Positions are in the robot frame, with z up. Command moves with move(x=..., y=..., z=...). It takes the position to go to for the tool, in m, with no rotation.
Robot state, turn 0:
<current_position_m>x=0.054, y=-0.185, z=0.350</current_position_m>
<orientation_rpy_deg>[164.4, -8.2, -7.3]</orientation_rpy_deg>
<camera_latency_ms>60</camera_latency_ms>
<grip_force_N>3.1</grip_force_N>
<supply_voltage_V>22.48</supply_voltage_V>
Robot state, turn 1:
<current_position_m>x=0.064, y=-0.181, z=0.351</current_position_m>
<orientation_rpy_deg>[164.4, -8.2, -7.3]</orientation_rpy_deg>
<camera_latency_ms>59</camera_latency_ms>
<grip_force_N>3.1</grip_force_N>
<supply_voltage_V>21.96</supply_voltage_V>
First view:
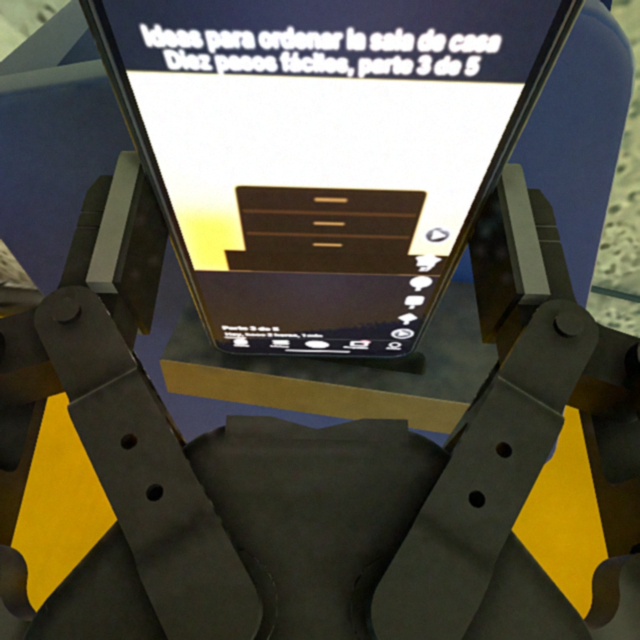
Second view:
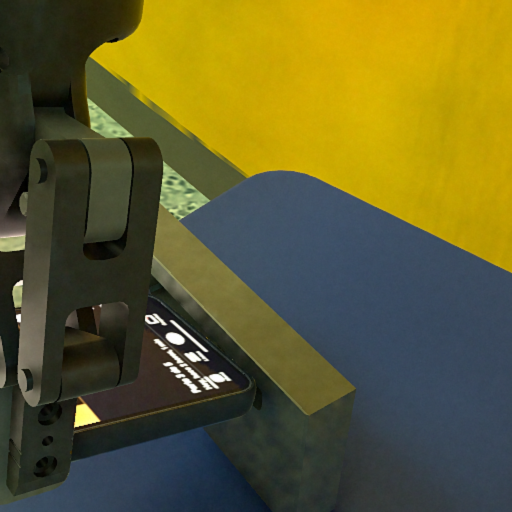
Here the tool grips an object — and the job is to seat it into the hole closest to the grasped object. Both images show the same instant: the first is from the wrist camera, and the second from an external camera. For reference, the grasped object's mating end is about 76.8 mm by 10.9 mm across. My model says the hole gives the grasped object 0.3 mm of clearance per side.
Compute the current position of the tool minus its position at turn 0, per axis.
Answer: x=0.010, y=0.004, z=0.001

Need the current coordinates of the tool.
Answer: x=0.064, y=-0.181, z=0.351
